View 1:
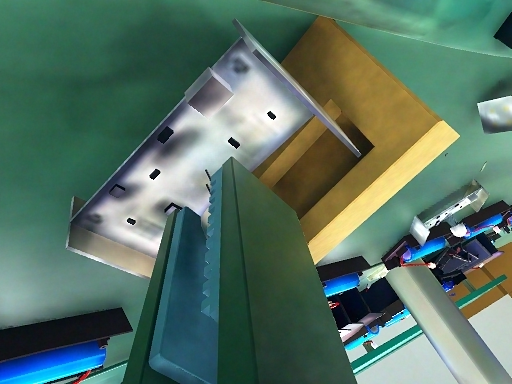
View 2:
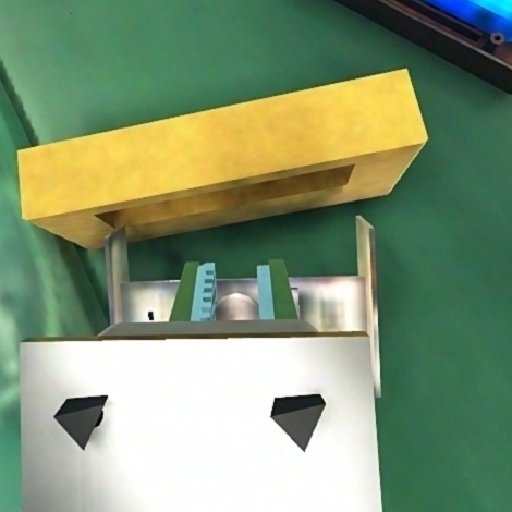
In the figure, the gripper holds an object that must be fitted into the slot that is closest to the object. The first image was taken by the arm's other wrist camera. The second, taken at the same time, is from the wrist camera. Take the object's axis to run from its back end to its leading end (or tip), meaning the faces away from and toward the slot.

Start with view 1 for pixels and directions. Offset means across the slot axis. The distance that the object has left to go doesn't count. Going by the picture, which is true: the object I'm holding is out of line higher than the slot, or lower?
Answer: lower
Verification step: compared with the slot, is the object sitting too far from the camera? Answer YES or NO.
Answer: NO
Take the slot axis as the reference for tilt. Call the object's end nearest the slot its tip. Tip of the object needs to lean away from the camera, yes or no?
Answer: Yes
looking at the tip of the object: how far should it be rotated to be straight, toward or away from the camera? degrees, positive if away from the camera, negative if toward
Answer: +10°
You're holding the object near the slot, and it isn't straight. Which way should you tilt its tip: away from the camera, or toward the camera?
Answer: away
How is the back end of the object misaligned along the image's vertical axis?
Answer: Tilted up
